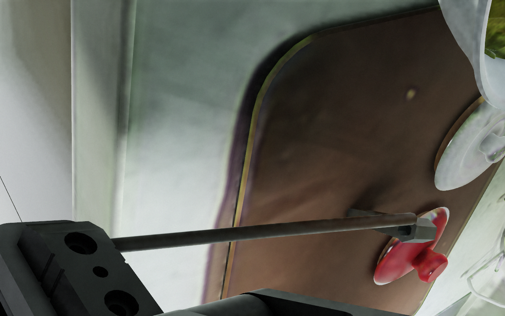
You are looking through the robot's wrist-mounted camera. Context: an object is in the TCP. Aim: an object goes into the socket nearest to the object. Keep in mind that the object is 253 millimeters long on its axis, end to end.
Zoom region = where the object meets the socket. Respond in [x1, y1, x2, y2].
[360, 150, 460, 250]
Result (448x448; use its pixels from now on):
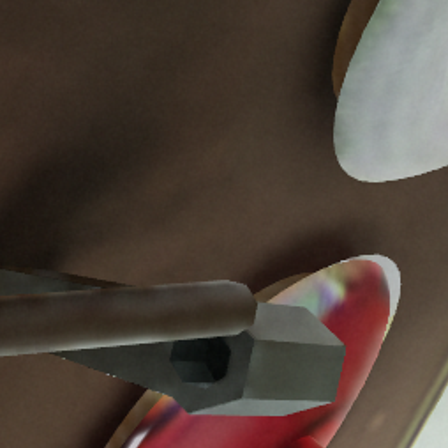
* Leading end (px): [237, 306]
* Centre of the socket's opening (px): [200, 355]
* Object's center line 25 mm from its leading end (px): [151, 314]
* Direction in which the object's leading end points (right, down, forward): [0.63, 0.05, 0.78]
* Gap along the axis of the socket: 1.3 mm
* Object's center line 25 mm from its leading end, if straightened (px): [148, 297]
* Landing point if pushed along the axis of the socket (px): [242, 307]
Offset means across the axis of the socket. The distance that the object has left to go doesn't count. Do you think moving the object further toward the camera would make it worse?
Yes
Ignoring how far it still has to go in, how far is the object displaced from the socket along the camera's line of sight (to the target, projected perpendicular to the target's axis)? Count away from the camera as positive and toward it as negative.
-5.0 mm
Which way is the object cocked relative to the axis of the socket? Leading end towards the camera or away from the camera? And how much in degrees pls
Away, 1°
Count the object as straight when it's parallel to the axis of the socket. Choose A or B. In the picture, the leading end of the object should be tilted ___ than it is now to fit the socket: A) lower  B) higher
A
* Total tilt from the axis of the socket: 4°
